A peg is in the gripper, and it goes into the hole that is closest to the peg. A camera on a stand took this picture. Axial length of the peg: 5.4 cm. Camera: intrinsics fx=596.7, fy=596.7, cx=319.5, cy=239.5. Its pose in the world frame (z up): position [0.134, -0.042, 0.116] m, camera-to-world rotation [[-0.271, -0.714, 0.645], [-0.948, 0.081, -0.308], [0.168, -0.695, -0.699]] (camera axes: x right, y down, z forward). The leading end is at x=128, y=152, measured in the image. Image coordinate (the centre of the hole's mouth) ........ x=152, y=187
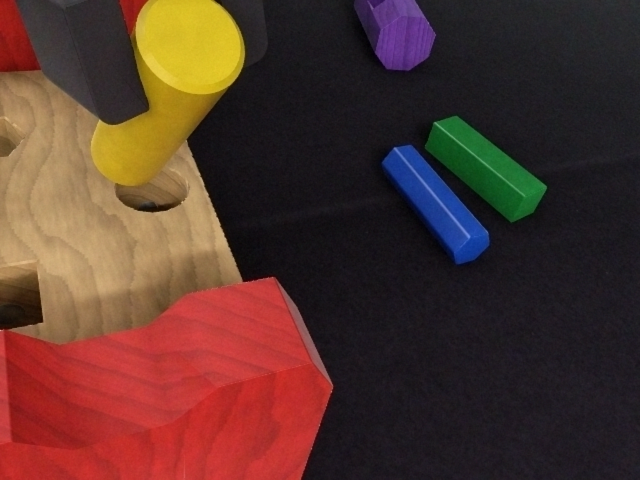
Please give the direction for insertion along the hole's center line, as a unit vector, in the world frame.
[0.00, 0.00, -1.00]
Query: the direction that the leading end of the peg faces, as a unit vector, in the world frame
[0.57, 0.17, -0.80]
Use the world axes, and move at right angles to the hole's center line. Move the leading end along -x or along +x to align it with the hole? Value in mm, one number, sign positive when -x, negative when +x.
+0.3
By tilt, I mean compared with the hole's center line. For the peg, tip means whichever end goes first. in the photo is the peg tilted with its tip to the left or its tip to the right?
left
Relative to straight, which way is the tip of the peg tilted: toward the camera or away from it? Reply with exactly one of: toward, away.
away
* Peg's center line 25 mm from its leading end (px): x=151, y=111
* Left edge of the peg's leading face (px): x=90, y=150
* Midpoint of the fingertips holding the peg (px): x=160, y=67
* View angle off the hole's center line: 49°
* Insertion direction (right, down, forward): [-0.17, 0.70, 0.70]
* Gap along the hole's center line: 10.2 mm
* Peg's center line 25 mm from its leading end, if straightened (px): x=120, y=47
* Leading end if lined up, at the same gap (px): x=151, y=152
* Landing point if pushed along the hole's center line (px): x=130, y=187
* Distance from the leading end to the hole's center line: 4.9 mm
